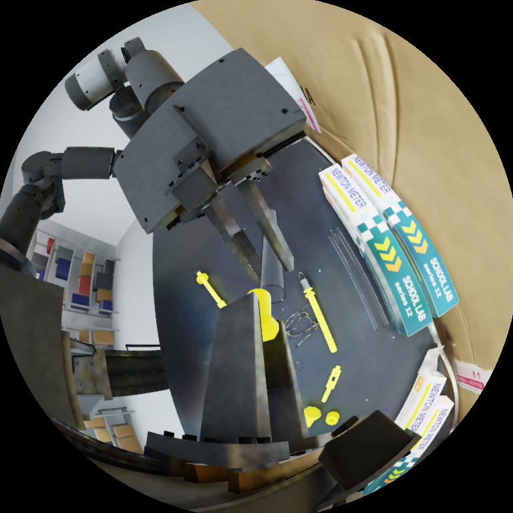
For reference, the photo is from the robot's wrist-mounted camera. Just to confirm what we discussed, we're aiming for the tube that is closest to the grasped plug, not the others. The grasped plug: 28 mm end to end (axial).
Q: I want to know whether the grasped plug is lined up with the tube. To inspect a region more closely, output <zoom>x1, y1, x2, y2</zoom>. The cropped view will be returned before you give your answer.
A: <zoom>210, 260, 310, 360</zoom>
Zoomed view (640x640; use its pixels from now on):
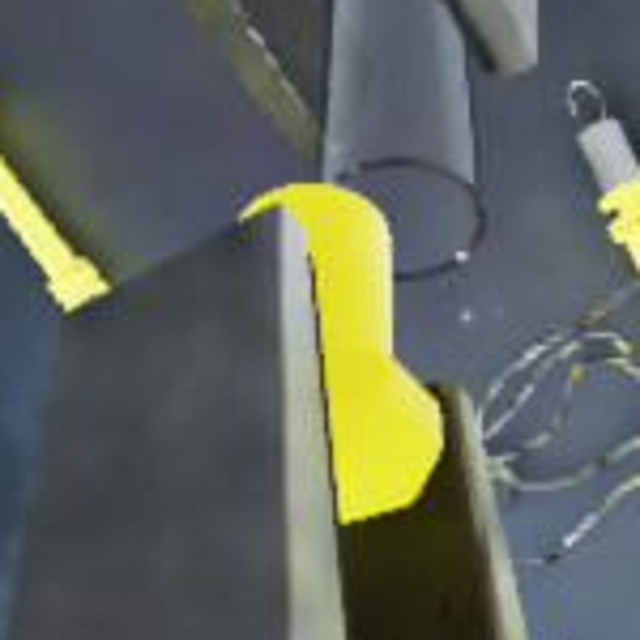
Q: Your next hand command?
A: Move the grasped plug 9 mm to the right. Then guide it straight in.
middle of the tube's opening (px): (398, 225)
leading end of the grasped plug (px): (313, 235)
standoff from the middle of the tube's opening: 1 mm
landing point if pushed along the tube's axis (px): (313, 225)
